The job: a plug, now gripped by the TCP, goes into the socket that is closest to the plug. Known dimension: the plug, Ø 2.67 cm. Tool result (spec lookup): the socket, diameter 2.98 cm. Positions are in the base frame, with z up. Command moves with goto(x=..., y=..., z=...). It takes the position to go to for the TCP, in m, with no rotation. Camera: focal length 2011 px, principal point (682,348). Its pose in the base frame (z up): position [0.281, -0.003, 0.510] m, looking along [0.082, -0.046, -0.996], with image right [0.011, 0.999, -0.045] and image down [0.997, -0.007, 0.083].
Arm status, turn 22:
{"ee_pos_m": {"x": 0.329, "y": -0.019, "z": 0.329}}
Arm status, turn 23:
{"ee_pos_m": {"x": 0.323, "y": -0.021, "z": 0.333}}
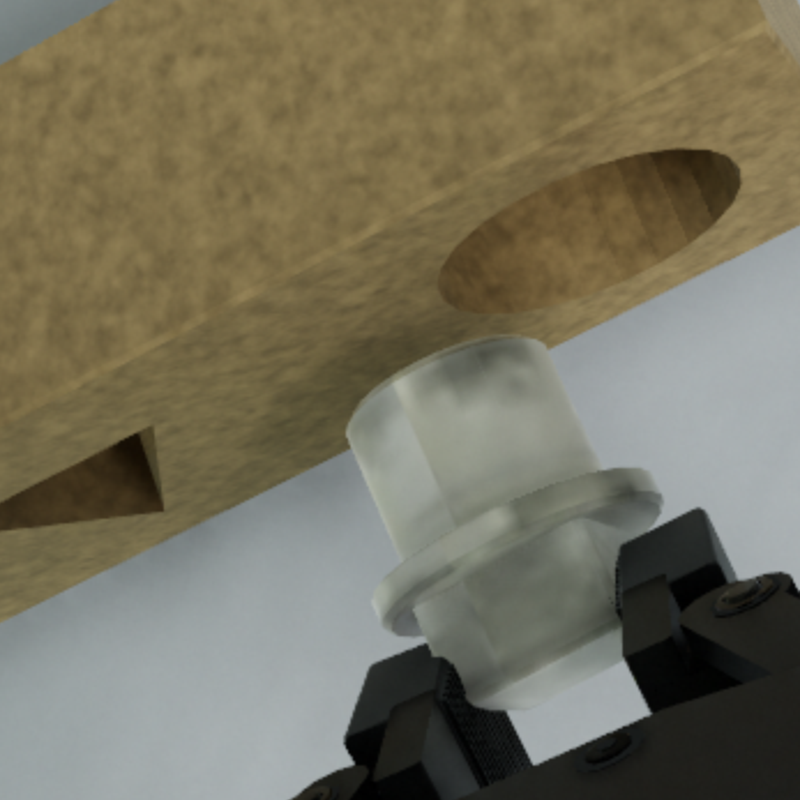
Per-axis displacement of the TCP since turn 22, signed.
{"x": -0.006, "y": -0.002, "z": 0.004}
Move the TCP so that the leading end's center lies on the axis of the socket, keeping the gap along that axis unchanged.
goto(x=0.317, y=-0.005, z=0.330)
